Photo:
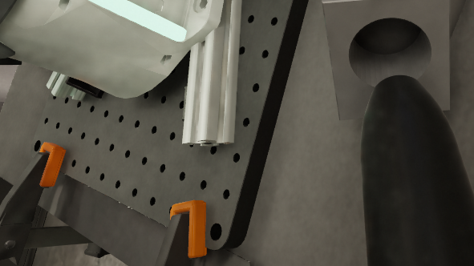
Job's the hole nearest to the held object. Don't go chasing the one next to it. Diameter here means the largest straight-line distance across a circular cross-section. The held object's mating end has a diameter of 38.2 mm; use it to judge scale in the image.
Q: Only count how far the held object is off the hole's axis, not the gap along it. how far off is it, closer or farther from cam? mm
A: farther, 15 mm

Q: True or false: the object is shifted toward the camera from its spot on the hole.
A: False

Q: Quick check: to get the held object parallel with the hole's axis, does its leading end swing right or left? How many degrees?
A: 1 degree right

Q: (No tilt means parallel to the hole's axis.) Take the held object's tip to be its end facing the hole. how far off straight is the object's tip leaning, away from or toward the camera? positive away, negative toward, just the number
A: -2°

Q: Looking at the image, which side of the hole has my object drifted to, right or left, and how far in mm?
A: Right, 1 mm

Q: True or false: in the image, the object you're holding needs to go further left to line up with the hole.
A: True

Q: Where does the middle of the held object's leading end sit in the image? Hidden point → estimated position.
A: x=397, y=95

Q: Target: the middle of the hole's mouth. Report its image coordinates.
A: x=390, y=54

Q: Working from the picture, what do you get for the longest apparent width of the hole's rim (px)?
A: 83

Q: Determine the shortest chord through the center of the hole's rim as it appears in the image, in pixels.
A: 71

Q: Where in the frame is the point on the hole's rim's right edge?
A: x=431, y=49

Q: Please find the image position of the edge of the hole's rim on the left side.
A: x=349, y=60

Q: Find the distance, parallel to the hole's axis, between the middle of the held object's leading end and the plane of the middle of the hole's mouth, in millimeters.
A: 12 mm

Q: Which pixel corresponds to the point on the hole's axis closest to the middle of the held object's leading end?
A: x=392, y=69

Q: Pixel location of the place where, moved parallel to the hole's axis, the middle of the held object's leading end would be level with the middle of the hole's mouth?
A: x=395, y=80

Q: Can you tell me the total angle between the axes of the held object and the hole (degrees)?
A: 2
